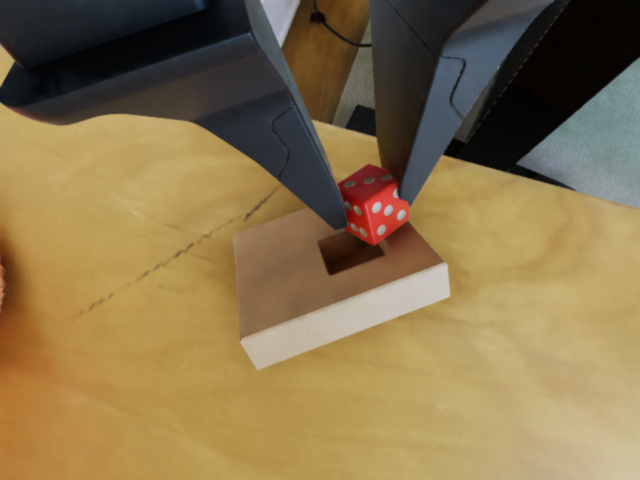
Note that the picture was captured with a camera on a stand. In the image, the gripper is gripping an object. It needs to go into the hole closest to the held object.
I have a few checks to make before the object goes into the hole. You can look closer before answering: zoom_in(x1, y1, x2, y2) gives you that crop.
zoom_in(260, 130, 460, 330)
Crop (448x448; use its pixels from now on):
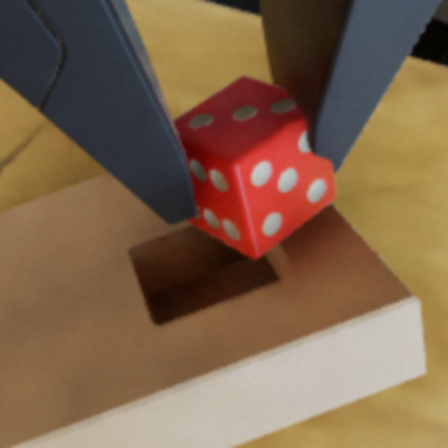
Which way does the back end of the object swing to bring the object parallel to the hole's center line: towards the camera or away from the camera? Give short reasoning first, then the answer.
Leading end at [259, 210]
10 mm back along its center line: [246, 146]
If it were straight, that would be at [245, 145]
The difference has a component of 1.6 px towards the camera
At about 3.97 px/mm, that's 1.6 / 3.97 = 0.4 mm
Its back end leans asin(0.4 / 10) = 2° that way, so its leading end points away from the camera
Answer: away
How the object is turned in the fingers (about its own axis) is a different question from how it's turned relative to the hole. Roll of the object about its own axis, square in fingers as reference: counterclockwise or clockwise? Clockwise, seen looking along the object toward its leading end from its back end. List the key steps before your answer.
Across its leading end, its midline runs from [216, 242] to [300, 179]
Square in the fingers, that would run from [202, 228] to [316, 192]
So it's rolled about 29° counterclockwise
Answer: counterclockwise
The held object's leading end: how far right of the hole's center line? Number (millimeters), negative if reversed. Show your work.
Leading end at [259, 210], hole at [207, 260]
Gap along the axis ≈ 2.0 mm
Pushed straight in, it lands at [262, 222]
Its miss has a component of 62.5 px right
Scale that way ≈ 7.71 px/mm
Offset = 62.5 / 7.71 = 8.1 mm
Answer: 8.1
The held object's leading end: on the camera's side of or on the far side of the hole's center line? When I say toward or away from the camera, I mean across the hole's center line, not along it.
far side
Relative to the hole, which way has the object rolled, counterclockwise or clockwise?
counterclockwise
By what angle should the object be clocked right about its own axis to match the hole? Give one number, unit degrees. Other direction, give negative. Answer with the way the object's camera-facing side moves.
-24
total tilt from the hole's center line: 2°
